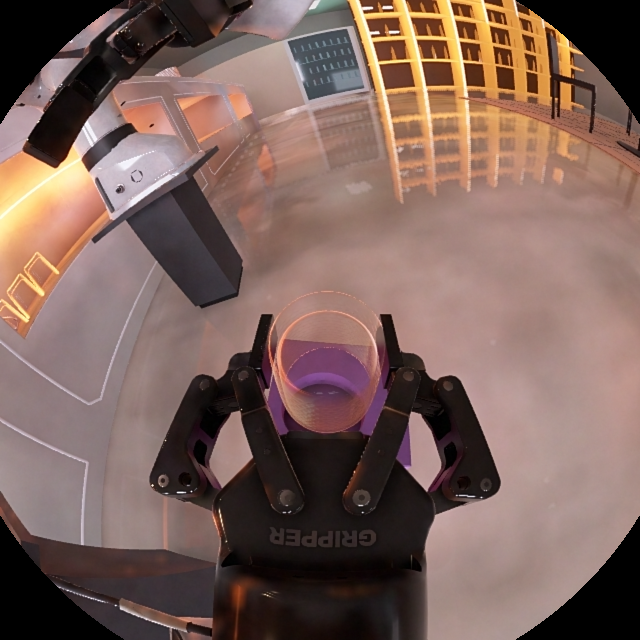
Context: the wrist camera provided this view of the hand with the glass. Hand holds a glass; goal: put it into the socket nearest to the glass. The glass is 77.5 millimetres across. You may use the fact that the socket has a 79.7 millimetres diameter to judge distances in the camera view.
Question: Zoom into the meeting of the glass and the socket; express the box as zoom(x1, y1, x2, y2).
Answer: zoom(210, 220, 490, 500)
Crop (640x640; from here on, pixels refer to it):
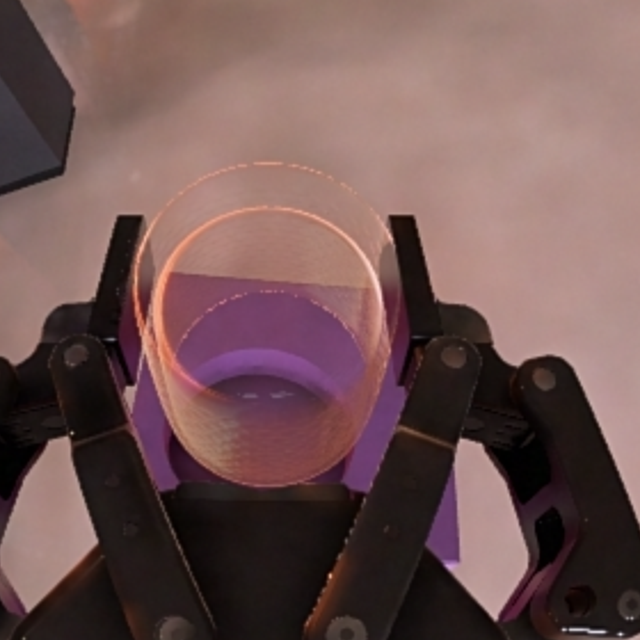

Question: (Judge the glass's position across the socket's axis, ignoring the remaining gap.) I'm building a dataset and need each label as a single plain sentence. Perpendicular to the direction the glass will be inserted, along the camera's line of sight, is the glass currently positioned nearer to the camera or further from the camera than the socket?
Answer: It is positioned further from the camera.

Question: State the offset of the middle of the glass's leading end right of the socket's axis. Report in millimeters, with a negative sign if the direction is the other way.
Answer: 1.4

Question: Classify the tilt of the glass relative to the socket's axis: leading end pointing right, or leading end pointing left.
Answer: right

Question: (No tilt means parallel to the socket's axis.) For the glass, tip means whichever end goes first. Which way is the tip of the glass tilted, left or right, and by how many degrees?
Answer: Right, 2 degrees

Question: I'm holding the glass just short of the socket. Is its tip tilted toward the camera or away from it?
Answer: Away from the camera.

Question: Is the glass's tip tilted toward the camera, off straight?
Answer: No.
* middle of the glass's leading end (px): [268, 382]
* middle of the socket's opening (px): [259, 429]
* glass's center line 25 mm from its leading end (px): [268, 361]
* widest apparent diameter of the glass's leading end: 210 px
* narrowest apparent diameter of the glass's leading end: 199 px
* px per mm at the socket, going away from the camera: 2.2
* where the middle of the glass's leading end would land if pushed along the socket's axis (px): [263, 421]
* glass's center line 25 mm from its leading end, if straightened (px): [272, 346]
